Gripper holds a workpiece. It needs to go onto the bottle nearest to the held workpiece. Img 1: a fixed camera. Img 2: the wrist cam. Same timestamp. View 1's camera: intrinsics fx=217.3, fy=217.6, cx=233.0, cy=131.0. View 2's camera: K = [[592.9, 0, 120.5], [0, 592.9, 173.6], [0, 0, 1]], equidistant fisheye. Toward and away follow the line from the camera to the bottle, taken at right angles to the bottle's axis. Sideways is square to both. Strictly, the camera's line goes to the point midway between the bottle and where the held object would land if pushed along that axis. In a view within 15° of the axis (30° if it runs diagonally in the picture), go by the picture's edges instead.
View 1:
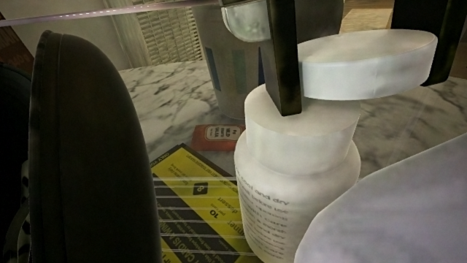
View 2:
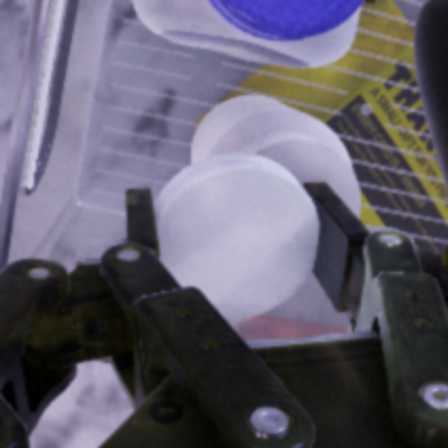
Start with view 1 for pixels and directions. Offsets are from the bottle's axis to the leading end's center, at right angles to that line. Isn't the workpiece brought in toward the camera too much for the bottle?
No
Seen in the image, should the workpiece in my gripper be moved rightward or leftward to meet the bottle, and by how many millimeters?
Leftward, 15.0 mm
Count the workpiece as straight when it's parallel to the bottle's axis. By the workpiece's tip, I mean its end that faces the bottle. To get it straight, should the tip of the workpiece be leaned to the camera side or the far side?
Lean it 6° to the far side.
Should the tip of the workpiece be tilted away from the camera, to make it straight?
Yes
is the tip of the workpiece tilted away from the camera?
no
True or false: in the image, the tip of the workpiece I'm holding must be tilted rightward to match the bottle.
False
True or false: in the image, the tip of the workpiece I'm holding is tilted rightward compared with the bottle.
True
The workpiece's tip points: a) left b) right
b
